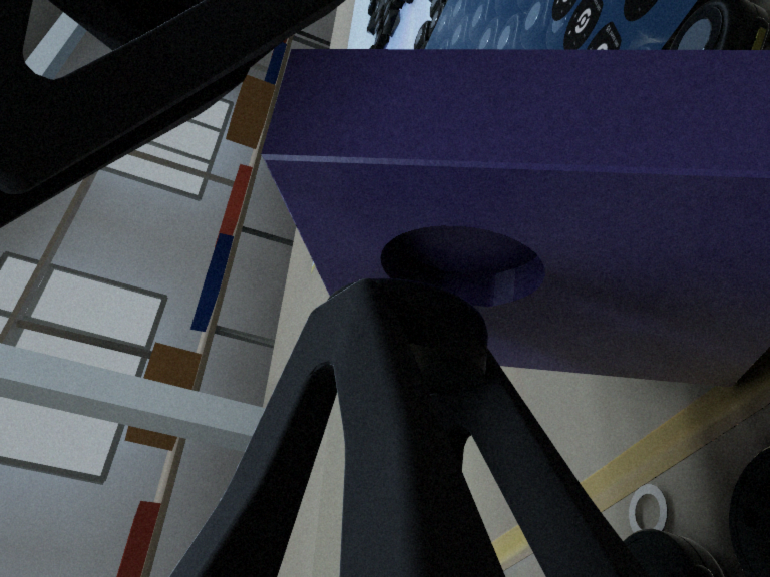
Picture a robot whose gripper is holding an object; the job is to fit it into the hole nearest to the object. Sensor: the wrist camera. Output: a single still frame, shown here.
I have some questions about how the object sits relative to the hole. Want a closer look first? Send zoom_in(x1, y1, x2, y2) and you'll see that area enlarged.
zoom_in(150, 100, 610, 560)
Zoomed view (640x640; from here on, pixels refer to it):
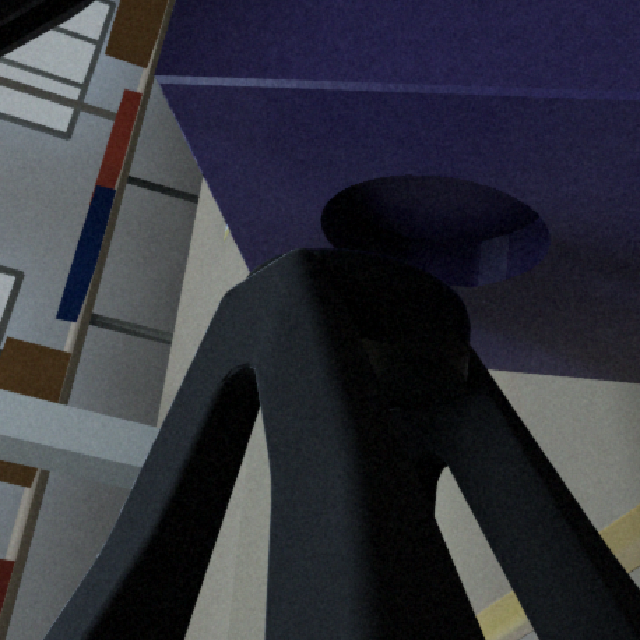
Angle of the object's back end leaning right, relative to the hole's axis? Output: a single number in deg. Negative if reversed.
0
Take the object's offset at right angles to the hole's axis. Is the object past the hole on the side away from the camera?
No
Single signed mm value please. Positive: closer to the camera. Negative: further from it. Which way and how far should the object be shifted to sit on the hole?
-3
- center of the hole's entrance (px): [433, 237]
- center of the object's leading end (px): [358, 284]
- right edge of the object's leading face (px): [458, 298]
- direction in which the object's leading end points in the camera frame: [0.16, -0.89, 0.42]
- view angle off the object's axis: 66°
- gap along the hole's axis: 10 mm
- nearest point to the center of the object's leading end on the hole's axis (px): [425, 303]
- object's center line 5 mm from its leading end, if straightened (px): [352, 319]
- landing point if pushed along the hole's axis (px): [368, 217]
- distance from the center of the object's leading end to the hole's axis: 10 mm
